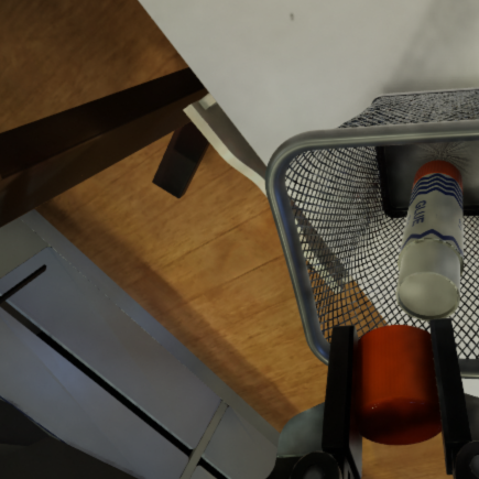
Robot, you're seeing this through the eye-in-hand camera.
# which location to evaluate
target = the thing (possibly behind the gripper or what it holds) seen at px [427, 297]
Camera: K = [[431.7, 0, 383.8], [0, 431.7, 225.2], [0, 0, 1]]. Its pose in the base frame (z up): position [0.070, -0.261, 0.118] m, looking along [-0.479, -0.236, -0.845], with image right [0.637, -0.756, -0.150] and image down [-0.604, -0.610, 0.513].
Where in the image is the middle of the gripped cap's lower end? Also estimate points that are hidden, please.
(396, 350)

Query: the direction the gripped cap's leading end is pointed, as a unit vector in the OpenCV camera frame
[-0.02, -0.64, 0.77]

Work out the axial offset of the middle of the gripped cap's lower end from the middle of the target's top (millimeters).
24.5 mm

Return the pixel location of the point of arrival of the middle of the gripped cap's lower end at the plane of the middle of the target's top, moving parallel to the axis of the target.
(405, 300)

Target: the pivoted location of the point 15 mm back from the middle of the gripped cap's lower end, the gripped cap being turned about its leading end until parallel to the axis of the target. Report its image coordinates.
(390, 388)

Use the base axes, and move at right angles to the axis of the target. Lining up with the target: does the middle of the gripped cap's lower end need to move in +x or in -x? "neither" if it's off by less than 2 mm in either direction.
+x

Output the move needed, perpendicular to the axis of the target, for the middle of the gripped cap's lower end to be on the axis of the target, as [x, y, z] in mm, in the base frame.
[7.1, -4.7, 0.0]

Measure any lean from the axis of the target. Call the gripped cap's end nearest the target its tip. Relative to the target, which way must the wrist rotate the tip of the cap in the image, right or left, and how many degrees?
Right, 10 degrees

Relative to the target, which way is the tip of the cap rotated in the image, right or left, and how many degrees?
Left, 10 degrees

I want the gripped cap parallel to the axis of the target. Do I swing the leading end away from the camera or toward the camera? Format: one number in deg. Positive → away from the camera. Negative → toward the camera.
8

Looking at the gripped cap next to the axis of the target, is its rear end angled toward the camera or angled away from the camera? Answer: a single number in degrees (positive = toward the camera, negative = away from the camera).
-8

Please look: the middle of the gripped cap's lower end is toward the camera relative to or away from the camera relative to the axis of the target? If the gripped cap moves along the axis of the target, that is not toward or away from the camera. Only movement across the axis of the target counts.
Away

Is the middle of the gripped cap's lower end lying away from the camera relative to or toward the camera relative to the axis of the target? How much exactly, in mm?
Away, 2.9 mm

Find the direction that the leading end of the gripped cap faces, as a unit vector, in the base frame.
[0.00, 0.22, -0.98]

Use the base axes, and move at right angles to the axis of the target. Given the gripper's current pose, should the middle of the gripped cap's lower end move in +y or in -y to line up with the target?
-y

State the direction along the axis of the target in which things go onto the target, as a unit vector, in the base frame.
[0.00, 0.00, -1.00]
